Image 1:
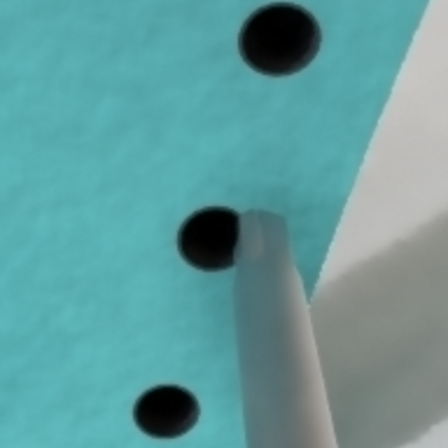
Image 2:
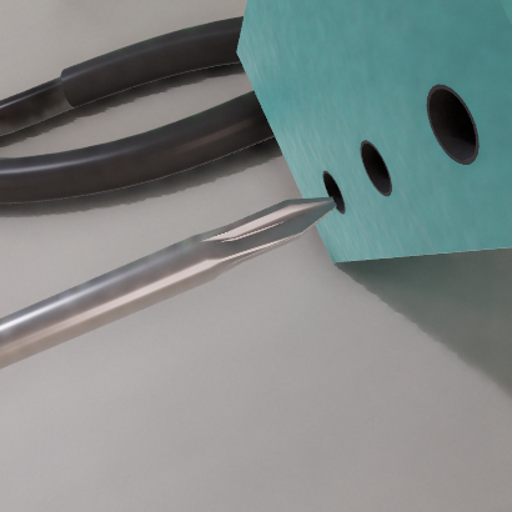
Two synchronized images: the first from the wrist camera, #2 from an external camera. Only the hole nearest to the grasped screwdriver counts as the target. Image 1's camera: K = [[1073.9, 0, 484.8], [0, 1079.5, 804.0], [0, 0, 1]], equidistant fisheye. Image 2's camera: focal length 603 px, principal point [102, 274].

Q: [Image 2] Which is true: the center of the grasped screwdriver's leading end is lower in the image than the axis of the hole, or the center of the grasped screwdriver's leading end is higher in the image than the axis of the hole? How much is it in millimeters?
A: lower, 1.7 mm

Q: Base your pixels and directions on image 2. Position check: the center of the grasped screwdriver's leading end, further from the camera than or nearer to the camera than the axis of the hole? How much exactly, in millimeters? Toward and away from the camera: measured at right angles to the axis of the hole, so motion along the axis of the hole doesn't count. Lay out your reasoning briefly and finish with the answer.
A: Image 2: leading end at [333, 202], hole at [375, 168]
Image 1: leading end at [256, 214], hole at [214, 239]
Let g be the gap along the axis, d the offset away from image 2's camera, and s the offset downward in image 2
s ≈ 1.7 mm
In image 2 it looks 5.4 mm out along the axis: 0.95 g + 0.31 d = 5.4
In image 1 it looks -2.0 mm out along the axis: 0.43 g + 0.85 d + 0.3 s = -2.0
Solving: g = 8.0 mm, d = -7.0 mm
Answer: nearer, 7.0 mm

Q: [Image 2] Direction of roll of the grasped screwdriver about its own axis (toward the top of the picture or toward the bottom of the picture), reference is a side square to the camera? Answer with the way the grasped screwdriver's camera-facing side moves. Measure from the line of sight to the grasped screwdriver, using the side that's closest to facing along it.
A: up

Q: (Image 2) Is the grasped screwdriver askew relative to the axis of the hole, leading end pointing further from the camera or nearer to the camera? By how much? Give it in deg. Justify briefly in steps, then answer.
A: Leading end at [333, 202]
30 mm back along its center line: [95, 302]
If it were straight, that would be at [97, 304]
The difference has a component of 0.8 px nearer to the camera
At about 1.32 px/mm, that's 0.8 / 1.32 = 0.6 mm
Its tail end leans asin(0.6 / 30) = 1° that way, so its leading end points further from the camera
Answer: further, 1°
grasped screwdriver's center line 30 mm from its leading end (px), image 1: [279, 380]
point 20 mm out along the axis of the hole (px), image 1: [220, 337]
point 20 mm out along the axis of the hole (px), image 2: [226, 233]
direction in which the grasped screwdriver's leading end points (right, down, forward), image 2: [0.91, -0.39, -0.11]
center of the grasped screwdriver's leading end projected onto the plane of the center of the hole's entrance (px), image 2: [401, 173]
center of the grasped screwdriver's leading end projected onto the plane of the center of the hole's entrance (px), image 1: [251, 182]

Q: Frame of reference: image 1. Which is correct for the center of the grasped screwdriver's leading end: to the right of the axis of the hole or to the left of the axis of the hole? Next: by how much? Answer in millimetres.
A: right, 4.3 mm

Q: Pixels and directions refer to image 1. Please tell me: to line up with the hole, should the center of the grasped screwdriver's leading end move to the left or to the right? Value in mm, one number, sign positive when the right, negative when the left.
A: -4.3
